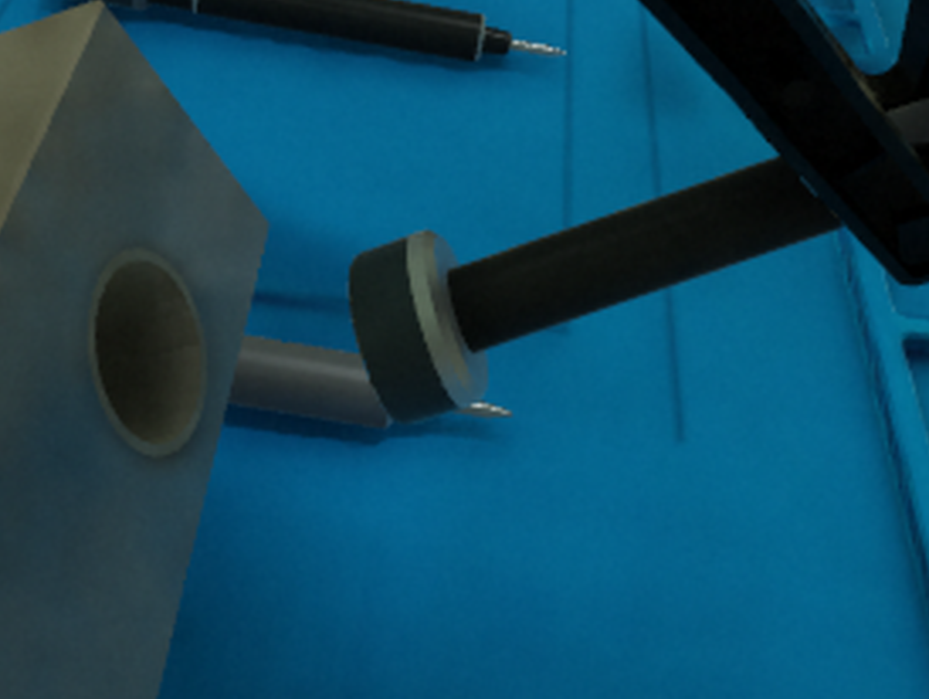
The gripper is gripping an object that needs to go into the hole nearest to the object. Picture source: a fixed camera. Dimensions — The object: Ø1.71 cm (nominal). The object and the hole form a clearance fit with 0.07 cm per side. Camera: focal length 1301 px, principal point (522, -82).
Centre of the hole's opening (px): (151, 349)
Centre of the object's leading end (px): (376, 340)
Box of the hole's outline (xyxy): [95, 259, 201, 443]
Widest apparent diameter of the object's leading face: 180 px
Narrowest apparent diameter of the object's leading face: 43 px
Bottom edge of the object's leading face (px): (401, 428)
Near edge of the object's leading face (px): (354, 346)
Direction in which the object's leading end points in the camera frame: [-0.94, 0.34, 0.04]
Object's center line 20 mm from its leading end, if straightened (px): (564, 291)
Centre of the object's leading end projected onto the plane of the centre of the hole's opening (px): (166, 395)
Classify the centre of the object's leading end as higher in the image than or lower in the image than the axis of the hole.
Lower
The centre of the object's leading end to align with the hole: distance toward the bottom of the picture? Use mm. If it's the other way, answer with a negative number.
-4.8
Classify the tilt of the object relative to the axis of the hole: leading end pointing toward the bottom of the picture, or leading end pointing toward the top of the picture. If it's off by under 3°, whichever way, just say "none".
Down
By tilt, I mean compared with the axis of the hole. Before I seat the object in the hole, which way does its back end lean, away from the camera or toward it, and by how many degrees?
Away from the camera, by 10.2 degrees.
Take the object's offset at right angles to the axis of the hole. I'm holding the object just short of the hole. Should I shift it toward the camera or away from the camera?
I should shift it toward the camera.
